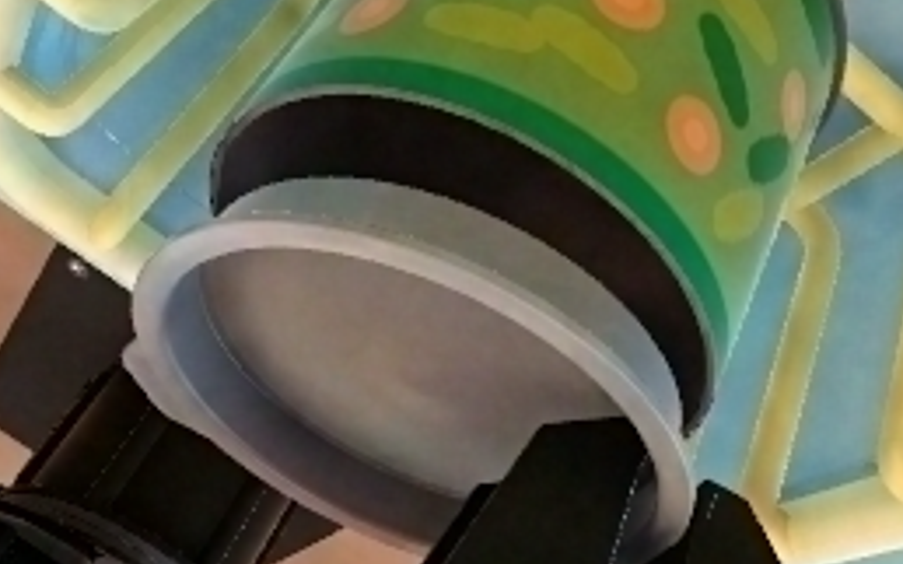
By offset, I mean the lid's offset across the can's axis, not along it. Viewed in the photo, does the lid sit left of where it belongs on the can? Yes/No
No
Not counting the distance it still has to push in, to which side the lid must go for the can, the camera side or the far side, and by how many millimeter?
To the camera side, 3.8 mm.
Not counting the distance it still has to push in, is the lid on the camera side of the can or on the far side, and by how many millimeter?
On the far side, 3.8 mm.
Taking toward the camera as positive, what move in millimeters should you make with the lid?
3.8 mm
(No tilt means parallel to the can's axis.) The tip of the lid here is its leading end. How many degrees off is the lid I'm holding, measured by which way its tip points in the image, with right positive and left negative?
-4.0°
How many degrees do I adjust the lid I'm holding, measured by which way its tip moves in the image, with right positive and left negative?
4.0°
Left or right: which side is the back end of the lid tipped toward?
Right
